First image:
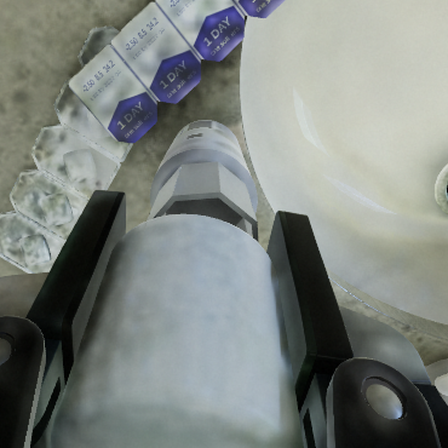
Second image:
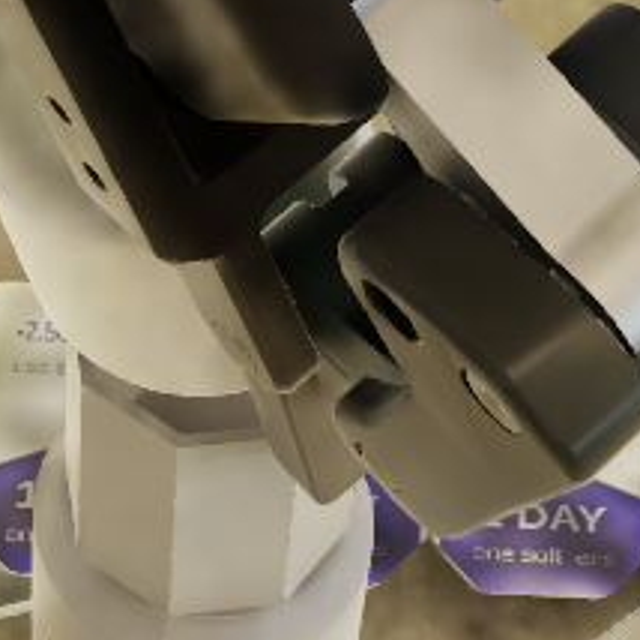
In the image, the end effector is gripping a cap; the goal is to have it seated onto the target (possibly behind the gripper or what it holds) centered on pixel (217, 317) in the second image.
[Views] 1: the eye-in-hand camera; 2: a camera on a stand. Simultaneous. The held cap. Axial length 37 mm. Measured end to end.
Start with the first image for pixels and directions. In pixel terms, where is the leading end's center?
(191, 276)
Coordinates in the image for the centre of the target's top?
(201, 248)
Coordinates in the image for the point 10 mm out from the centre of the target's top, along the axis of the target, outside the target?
(200, 268)
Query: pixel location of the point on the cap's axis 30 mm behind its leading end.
(175, 425)
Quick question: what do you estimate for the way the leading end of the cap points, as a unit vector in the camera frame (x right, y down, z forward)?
[0.08, -0.45, 0.89]
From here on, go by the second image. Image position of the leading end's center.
(208, 228)
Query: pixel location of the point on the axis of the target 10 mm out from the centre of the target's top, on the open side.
(221, 258)
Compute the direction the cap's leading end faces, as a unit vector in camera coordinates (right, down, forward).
[0.18, 0.43, 0.88]
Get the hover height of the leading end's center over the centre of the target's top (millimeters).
13.4 mm
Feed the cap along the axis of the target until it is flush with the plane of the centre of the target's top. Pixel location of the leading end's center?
(203, 308)
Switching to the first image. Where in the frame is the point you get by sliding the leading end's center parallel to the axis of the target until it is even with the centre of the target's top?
(194, 248)
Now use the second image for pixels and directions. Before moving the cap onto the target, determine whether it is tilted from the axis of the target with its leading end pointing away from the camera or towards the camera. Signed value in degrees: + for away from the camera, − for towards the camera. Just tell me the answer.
10
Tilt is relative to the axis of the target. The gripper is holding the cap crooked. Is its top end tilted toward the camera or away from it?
toward
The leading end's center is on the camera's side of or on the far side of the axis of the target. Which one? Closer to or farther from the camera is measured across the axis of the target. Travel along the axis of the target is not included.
Far side
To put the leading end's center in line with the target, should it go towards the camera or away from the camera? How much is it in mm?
Towards, 0.9 mm
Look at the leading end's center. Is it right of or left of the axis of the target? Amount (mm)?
Left, 1.4 mm
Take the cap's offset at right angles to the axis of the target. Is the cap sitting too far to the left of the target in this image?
Yes
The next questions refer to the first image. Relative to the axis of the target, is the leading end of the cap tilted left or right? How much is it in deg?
Right, 1 degree
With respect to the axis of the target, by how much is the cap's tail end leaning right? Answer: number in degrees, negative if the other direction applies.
-1
